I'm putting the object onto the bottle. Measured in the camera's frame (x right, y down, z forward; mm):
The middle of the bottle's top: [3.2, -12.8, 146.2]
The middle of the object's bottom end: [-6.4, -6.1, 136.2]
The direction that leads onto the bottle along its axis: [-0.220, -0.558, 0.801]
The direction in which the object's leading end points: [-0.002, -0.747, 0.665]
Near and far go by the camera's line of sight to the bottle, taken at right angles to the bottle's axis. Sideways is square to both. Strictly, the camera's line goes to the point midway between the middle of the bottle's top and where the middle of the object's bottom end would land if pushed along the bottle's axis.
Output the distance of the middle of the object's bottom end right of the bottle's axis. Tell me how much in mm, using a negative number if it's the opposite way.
-11.3
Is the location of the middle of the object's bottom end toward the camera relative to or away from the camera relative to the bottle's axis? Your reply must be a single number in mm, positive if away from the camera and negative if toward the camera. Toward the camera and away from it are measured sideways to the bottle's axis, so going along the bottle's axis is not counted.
-4.1
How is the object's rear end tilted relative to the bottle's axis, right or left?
Left
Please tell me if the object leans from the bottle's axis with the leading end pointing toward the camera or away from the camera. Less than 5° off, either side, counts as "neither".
Toward
